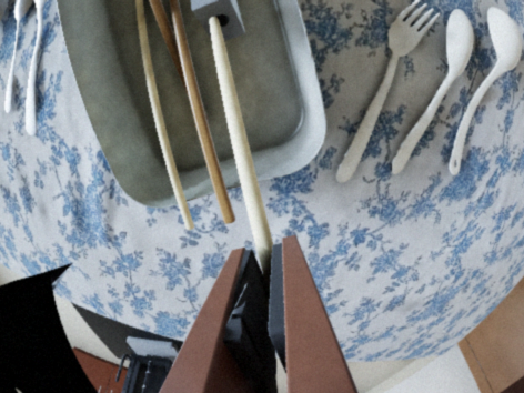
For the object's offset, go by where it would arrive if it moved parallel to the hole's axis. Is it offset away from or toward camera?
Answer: Toward

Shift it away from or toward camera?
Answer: Away

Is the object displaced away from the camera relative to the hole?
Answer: No

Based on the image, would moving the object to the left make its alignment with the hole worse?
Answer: Yes
